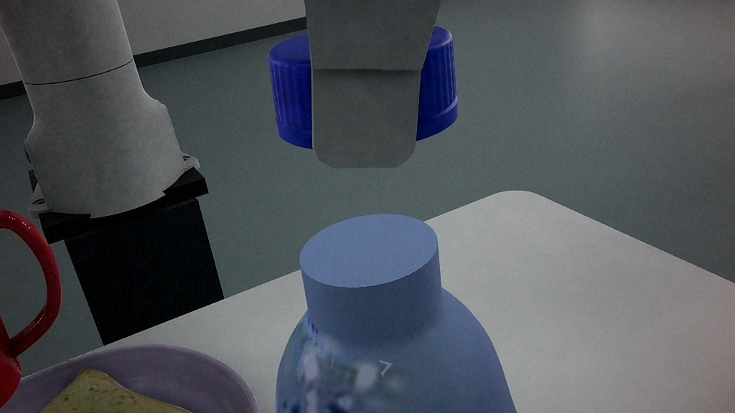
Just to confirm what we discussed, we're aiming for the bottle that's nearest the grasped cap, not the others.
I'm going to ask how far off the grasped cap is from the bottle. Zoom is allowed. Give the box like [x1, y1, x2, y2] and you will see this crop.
[210, 20, 530, 340]
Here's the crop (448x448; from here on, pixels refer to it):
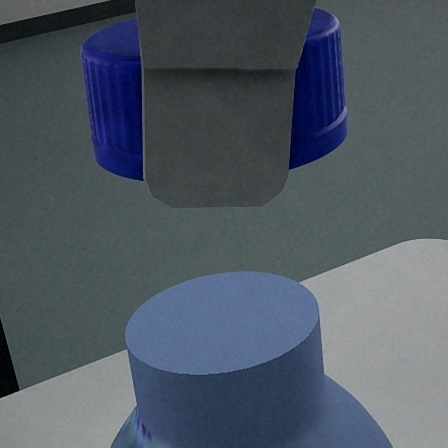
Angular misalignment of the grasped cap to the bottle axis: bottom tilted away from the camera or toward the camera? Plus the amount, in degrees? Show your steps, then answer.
If it were straight, the grasped cap would be seen about 71° from end-on
It's seen about 72° from end-on
Its upper end leans 72 - 71 = 1° away from the camera, so its bottom points toward the camera
Answer: toward, 1 degree
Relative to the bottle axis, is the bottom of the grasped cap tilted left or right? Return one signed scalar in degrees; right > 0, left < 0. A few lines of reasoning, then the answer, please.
Bottom at (220, 139)
10 mm back along its center line: (214, 77)
If it were straight, that would be at (212, 78)
The difference has a component of 2.3 px right
At about 6.47 px/mm, that's 2.3 / 6.47 = 0.4 mm
Its upper end leans asin(0.4 / 10) = 2° that way, so its bottom points left
Answer: -2
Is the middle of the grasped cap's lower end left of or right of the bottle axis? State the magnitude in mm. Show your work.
Bottom at (220, 139), bottle at (222, 318)
Gap along the axis ≈ 32.3 mm
Pushed straight on, it lands at (243, 314)
Its miss has a component of 21.8 px right
Scale that way ≈ 5.73 px/mm
Offset = 21.8 / 5.73 = 3.8 mm
Answer: right, 3.8 mm
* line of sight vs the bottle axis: 60 degrees
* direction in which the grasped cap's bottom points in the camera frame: [0.09, 0.90, 0.43]
